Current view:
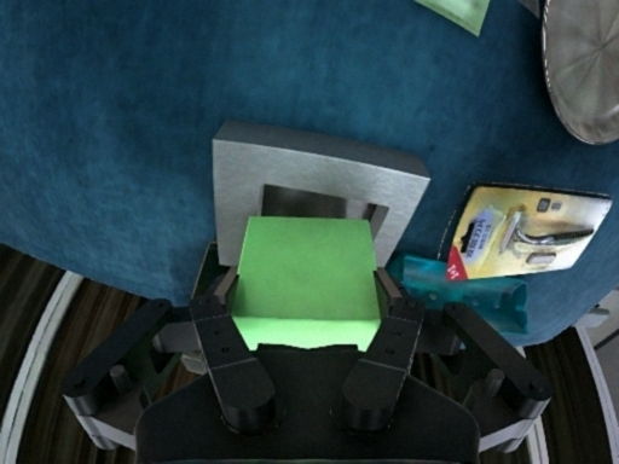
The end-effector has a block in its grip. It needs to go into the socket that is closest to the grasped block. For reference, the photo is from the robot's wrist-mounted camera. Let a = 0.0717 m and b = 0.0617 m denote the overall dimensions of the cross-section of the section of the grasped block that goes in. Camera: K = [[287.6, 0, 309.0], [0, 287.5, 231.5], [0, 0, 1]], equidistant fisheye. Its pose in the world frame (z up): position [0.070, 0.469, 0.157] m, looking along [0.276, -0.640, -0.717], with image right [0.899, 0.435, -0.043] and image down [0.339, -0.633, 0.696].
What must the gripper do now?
Twist the block 9° clockwise, as seen from its tail end. Shift the block 4.8 mm to the right and 10.4 mm toward the viewer. Then guide it straight in.
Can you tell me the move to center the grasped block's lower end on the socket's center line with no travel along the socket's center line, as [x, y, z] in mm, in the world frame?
[0.1, 11.4, 0.0]
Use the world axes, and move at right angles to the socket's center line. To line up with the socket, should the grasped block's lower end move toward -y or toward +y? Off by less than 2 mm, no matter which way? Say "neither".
+y
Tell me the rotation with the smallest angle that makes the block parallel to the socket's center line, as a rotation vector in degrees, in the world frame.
[-2, -1, 0]
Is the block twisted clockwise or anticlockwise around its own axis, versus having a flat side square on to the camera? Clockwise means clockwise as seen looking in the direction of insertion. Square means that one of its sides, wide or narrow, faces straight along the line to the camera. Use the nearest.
Anticlockwise
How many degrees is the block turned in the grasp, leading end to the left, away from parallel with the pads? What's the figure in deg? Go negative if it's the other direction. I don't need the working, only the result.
-2
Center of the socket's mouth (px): [315, 235]
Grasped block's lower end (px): [307, 250]
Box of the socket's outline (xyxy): [254, 182, 390, 274]
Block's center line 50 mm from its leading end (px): [303, 318]
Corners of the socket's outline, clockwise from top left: [259, 182], [390, 205], [358, 274], [254, 259]
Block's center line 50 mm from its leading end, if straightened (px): [303, 317]
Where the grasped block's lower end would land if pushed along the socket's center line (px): [308, 246]
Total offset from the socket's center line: 11.4 mm
